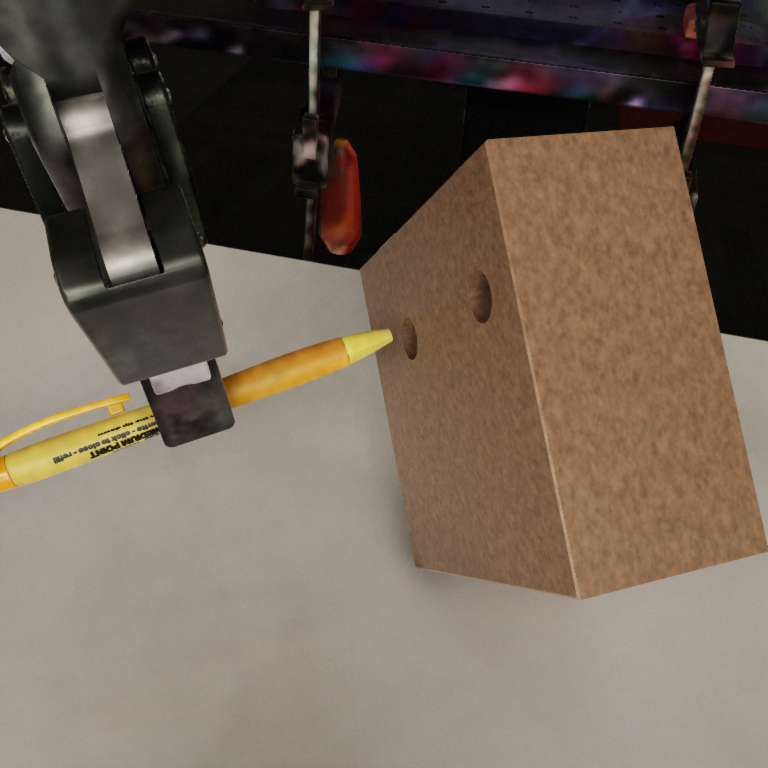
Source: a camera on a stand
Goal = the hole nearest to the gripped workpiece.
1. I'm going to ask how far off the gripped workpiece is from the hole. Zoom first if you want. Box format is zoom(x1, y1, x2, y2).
zoom(290, 240, 470, 420)
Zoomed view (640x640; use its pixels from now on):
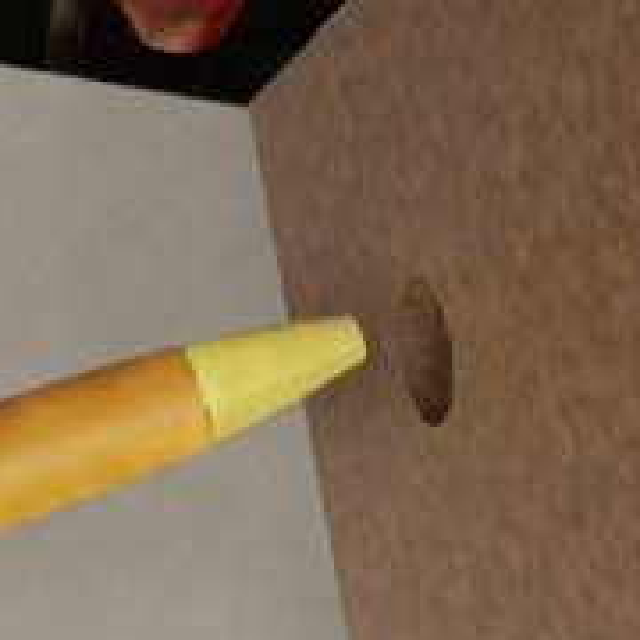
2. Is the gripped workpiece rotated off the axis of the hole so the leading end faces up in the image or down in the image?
up
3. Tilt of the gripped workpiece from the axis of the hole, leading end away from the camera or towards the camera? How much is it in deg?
towards, 8°
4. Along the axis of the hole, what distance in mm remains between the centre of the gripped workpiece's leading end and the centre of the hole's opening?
2.3 mm
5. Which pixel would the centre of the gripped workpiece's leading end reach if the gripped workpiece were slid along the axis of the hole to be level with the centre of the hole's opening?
(383, 332)
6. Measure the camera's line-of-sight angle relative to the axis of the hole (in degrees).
70°
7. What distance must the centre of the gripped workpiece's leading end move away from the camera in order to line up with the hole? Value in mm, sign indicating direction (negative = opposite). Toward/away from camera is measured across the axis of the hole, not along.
-10.2
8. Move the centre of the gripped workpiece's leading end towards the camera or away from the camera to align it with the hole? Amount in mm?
towards, 10.2 mm
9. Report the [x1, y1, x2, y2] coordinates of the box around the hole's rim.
[398, 276, 453, 426]
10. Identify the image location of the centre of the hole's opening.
(425, 351)
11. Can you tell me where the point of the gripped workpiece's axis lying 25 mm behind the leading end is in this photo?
(92, 431)
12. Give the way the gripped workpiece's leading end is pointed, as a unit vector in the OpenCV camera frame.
[0.93, -0.34, 0.16]
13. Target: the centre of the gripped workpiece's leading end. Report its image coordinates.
(358, 335)
